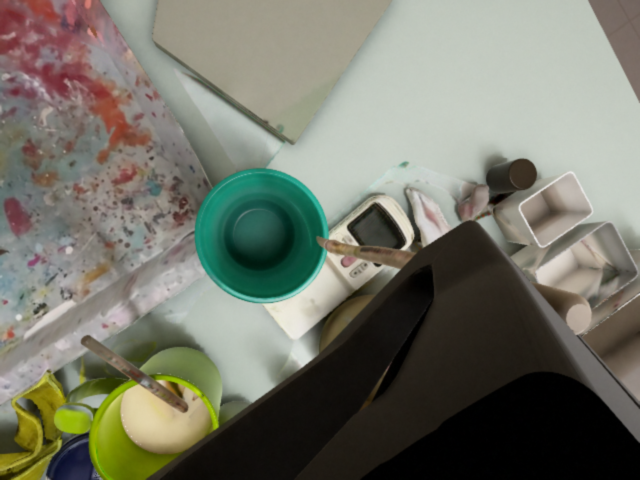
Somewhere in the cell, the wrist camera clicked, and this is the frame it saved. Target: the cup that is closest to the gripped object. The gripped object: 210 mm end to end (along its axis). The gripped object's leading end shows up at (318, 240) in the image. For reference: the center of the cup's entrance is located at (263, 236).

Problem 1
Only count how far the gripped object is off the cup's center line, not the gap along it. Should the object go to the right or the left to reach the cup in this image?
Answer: The left
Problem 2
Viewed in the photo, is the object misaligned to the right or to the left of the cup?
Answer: Right
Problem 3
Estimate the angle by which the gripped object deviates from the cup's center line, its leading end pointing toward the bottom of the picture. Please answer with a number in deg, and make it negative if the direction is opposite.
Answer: -1
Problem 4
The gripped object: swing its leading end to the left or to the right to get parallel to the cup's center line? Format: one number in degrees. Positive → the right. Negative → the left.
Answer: 0
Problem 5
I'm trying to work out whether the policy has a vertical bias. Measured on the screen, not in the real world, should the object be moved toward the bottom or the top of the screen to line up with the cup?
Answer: Top
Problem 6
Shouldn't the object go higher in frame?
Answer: Yes
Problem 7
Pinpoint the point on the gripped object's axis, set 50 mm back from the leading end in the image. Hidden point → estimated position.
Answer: (332, 244)
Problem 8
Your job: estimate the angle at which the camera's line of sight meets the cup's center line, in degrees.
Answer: 1°
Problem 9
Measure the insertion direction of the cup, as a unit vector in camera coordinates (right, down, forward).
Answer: [-0.15, -0.02, 0.99]
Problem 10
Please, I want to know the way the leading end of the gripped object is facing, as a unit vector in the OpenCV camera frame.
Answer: [-0.15, -0.04, 0.99]
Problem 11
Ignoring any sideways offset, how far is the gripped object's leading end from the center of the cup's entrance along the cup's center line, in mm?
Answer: Unclear from nearly end-on: about 0 to 20 mm. A look from the side would help.
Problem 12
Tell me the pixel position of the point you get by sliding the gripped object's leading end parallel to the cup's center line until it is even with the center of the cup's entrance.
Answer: (315, 239)
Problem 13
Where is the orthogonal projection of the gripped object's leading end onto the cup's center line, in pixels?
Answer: (263, 236)
